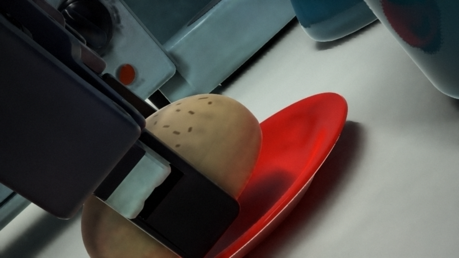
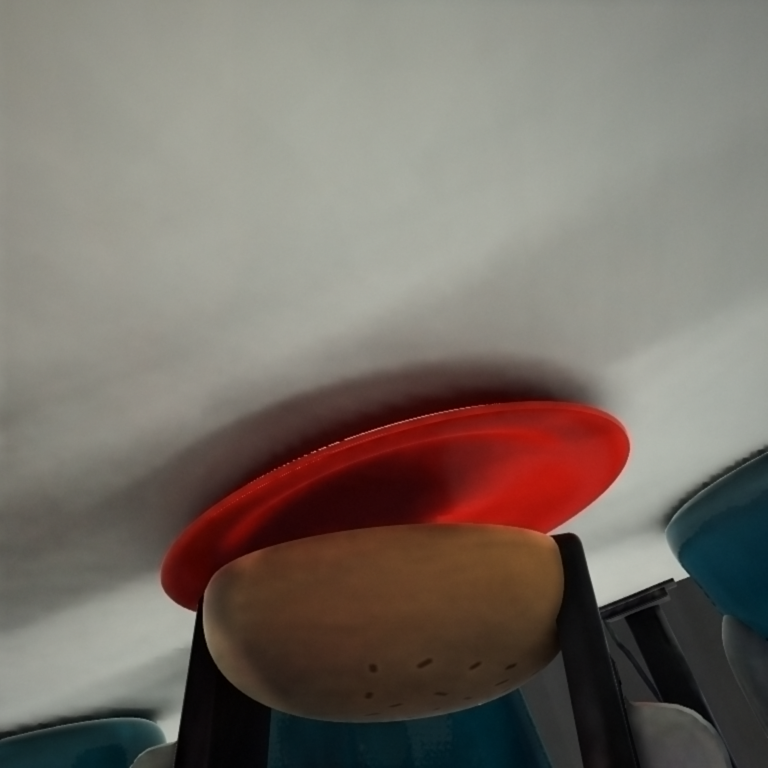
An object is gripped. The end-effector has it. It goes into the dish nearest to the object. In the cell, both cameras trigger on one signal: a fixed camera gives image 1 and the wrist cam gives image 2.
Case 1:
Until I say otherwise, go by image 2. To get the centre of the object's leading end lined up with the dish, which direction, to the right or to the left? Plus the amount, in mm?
right, 4 mm
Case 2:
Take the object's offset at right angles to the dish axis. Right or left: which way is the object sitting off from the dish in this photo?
left
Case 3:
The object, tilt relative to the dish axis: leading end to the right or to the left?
right
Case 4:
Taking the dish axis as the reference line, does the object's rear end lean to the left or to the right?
left
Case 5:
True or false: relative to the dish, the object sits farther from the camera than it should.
False
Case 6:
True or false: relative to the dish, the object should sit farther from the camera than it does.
True
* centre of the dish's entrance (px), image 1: (222, 196)
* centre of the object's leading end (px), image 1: (184, 196)
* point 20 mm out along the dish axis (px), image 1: (182, 151)
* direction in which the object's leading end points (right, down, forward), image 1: [0.65, 0.66, 0.38]
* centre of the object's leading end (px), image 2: (390, 573)
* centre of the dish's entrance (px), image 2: (400, 535)
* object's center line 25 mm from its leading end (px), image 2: (402, 719)
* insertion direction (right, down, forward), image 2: [-0.28, -0.81, 0.51]
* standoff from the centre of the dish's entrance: 9 mm
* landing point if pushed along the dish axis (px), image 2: (377, 530)
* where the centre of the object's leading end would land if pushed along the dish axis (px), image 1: (202, 216)
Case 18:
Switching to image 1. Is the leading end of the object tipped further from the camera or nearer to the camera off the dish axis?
further
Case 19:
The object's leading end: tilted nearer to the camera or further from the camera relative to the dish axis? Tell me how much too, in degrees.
further, 11°
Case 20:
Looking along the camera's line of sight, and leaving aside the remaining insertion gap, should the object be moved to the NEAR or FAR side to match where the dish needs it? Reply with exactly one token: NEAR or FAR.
FAR
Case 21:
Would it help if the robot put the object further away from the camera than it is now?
Yes
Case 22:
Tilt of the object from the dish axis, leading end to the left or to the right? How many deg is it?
right, 4°
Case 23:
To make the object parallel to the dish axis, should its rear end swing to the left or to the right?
right
